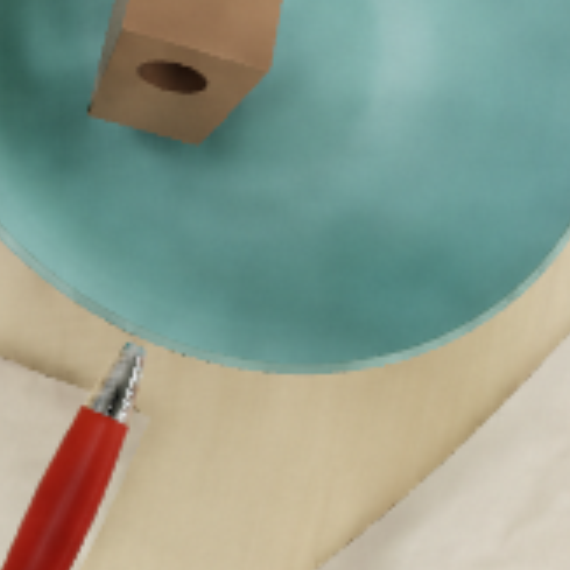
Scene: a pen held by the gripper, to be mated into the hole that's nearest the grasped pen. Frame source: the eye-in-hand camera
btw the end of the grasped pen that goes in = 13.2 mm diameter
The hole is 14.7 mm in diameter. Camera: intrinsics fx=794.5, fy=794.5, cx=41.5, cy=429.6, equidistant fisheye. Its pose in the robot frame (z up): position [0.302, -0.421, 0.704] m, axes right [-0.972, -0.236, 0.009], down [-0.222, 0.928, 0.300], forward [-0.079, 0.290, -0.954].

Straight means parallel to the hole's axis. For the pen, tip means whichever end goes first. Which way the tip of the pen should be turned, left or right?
It should be turned to the left.
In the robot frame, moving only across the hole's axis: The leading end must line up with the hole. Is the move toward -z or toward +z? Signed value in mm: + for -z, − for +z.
-2
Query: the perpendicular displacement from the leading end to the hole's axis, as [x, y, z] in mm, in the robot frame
[5.0, -0.6, 2.2]
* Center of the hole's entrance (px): (172, 77)
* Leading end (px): (137, 345)
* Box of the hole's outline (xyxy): [137, 60, 208, 93]
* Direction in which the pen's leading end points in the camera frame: [0.41, -0.91, -0.07]
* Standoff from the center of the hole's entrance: 55 mm
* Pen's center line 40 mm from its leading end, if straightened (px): (90, 543)
